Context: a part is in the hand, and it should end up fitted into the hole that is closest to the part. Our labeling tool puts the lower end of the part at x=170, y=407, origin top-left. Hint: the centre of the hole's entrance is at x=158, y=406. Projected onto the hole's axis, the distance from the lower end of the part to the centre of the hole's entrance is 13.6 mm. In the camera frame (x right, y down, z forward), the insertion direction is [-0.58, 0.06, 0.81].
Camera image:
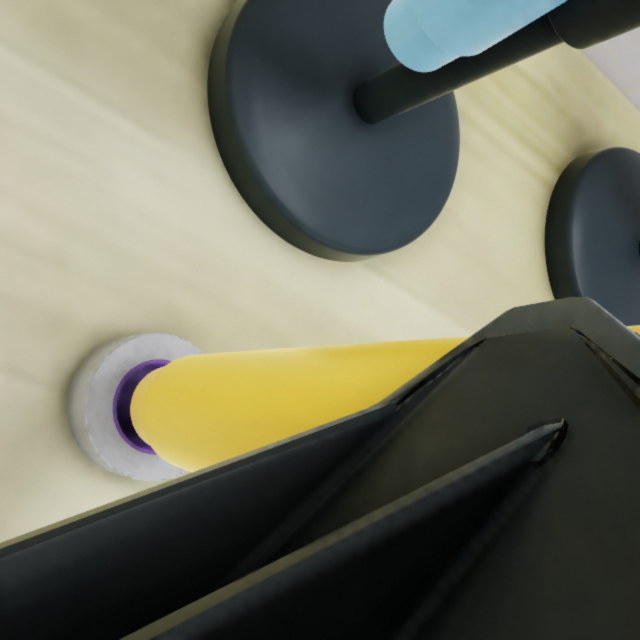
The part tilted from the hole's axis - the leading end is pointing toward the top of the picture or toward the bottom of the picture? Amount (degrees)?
1.2 deg up

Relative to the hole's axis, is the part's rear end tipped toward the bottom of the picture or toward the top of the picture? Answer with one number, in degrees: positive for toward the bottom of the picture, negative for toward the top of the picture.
+1.2

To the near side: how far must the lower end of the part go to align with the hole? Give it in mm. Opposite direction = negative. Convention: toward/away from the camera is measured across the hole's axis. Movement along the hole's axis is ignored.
-2.2

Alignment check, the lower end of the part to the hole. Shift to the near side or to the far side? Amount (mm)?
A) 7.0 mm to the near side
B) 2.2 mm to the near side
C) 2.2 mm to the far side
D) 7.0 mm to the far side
C

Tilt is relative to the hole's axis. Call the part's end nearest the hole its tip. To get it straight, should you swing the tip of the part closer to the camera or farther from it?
closer

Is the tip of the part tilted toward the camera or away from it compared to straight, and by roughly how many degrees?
Away from the camera, 2.7°

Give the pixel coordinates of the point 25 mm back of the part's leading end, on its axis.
x=206, y=412

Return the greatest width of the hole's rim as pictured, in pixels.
88

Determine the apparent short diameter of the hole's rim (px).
81

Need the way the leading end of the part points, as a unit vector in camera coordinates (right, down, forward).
[-0.54, 0.05, 0.84]

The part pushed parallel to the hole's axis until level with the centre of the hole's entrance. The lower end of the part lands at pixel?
x=152, y=406
